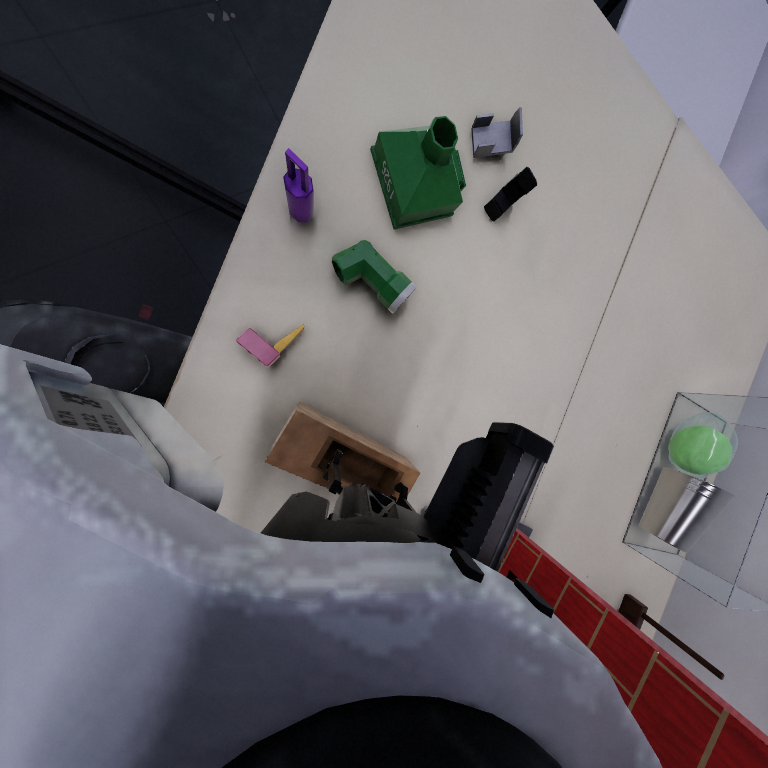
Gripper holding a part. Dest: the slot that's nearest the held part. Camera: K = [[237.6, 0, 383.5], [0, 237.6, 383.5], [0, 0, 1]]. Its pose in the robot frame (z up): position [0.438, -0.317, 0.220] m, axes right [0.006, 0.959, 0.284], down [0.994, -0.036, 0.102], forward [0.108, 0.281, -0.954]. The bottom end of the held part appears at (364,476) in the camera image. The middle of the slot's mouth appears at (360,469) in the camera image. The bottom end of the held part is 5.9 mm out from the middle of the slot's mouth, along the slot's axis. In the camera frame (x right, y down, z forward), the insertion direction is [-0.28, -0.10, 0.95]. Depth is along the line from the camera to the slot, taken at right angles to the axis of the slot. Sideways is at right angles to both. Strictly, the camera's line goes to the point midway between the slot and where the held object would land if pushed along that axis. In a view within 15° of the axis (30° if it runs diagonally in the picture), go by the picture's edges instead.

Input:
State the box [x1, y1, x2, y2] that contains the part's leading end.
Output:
[325, 452, 399, 499]

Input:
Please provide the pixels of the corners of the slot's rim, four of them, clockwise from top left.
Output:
(333,440), (399,472), (385,497), (317,467)

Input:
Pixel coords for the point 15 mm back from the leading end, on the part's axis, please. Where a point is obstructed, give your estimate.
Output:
(367,483)

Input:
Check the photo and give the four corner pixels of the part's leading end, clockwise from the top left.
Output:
(333,452), (399,486), (393,499), (325,466)

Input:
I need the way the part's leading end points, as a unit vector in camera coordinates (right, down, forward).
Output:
[-0.24, 0.05, 0.97]

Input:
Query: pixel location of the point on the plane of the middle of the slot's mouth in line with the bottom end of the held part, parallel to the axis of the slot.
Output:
(362,473)

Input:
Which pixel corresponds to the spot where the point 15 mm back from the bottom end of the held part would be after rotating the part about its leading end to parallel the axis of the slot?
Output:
(368,486)

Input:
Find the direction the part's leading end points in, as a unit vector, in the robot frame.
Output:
[0.15, 0.04, -0.99]

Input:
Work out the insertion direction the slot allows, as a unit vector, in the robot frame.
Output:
[0.00, 0.00, -1.00]

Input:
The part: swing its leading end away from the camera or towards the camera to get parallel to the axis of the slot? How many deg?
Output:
9° towards

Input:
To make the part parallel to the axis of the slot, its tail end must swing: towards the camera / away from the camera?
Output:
away

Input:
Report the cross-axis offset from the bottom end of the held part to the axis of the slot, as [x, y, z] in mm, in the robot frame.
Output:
[-3.1, -1.8, 0.0]

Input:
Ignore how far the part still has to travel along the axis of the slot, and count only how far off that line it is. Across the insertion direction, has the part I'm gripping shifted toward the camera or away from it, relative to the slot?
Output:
It has shifted away from the camera.

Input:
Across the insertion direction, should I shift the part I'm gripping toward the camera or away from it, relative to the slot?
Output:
I should shift it toward the camera.
